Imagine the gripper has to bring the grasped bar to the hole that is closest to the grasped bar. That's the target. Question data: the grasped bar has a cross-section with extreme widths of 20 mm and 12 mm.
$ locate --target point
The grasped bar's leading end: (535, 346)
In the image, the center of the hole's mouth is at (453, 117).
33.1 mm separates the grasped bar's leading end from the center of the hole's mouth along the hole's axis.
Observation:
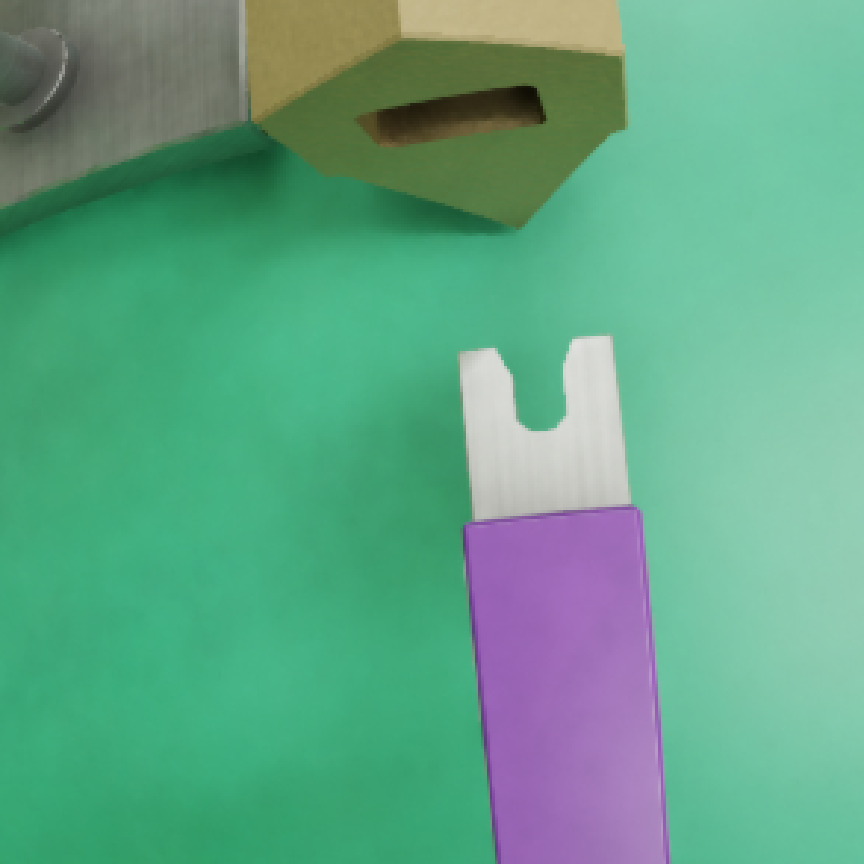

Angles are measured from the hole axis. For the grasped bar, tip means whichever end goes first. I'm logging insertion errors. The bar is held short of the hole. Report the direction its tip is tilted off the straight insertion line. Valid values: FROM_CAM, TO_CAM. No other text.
FROM_CAM
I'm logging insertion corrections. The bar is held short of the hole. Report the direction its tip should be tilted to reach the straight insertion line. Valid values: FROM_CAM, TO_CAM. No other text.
TO_CAM
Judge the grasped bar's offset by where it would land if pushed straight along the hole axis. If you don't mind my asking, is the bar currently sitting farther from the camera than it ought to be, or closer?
closer
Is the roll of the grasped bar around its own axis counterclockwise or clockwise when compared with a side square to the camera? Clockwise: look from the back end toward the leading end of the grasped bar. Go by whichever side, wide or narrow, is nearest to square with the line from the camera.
Counterclockwise
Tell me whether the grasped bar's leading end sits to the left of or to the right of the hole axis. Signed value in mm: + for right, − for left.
6.8
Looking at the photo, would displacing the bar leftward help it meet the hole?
Yes
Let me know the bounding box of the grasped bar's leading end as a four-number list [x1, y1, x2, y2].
[456, 333, 612, 361]
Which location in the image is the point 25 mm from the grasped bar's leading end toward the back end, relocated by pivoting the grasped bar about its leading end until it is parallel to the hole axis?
(556, 551)
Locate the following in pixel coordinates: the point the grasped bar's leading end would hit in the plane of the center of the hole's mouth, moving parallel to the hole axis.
(507, 97)
